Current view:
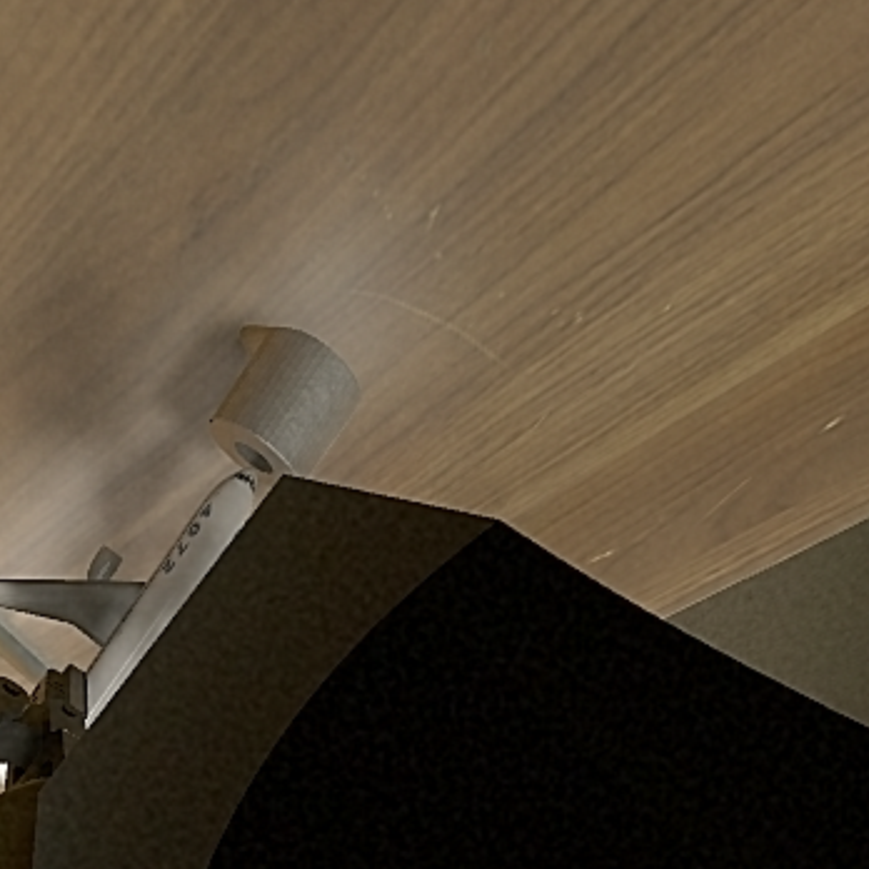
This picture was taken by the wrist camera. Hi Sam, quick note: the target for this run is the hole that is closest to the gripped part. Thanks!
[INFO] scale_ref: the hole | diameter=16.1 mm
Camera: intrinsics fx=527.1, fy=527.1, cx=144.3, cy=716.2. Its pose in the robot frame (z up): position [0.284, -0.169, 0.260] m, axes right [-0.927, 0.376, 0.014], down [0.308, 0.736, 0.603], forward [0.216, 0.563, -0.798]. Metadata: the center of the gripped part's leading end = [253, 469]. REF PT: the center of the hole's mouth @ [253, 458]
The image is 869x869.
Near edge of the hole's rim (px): [257, 451]
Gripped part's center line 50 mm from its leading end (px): [167, 593]
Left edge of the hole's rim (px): [234, 443]
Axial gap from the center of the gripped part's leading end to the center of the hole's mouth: 0.003 m
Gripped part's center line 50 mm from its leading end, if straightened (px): [167, 593]
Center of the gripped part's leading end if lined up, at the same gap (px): [248, 465]
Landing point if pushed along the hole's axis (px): [258, 461]
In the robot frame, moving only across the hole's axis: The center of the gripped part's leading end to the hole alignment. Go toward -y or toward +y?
-y
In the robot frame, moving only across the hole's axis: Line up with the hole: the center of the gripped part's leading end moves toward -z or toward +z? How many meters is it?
Unclear from this view: somewhere between 0.006 m -z and 0.004 m +z. I'd look again from closer, or from another side.
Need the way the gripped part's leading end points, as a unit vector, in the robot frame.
[-0.81, -0.47, -0.35]
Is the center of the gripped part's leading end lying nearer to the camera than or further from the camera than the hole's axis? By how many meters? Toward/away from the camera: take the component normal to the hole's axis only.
Hard to tell from this view: probably between 0.006 m nearer and 0.006 m further. I'd look again from closer, or from another side.
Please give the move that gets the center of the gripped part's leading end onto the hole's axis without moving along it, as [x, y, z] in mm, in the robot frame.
[1.0, -1.6, -0.3]
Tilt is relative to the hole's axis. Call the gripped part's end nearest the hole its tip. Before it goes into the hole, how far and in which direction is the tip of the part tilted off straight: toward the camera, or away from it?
2.5° away from the camera
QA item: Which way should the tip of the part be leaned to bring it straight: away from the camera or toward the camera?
The tip should be leaned 2.5° toward the camera.
